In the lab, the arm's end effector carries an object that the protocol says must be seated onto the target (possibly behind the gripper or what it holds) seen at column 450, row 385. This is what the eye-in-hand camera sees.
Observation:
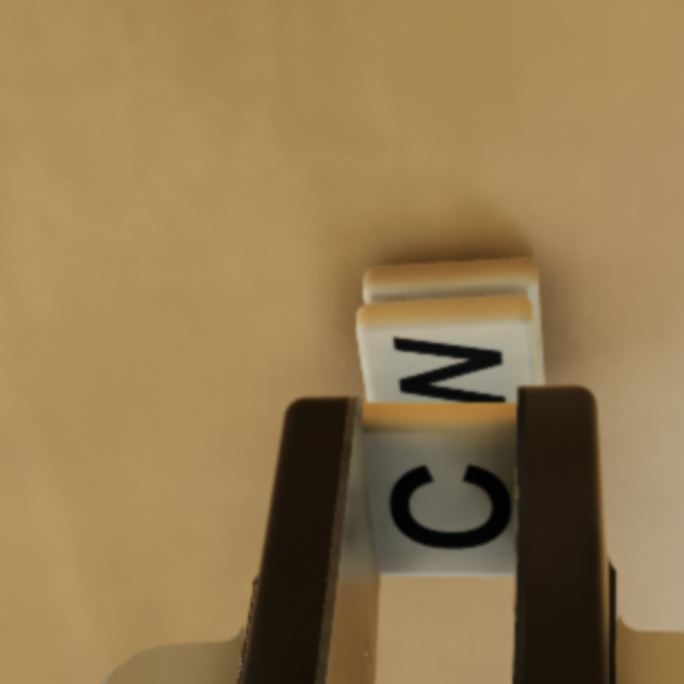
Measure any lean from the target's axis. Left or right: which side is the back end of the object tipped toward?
Left
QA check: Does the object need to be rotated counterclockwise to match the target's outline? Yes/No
Yes
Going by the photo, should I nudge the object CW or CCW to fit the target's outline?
Nudge it 2° CCW.
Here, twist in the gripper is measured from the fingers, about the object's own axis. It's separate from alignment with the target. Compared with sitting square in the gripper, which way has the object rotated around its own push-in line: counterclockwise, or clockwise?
It has rotated clockwise, by 2 degrees.
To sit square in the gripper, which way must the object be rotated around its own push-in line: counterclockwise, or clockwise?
It must be rotated counterclockwise, by 2 degrees.
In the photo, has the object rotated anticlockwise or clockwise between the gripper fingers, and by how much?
It has rotated 2° clockwise between the fingers.
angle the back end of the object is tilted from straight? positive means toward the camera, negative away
+11°
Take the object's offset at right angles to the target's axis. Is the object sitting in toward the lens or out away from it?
in
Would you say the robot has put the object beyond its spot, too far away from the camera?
No
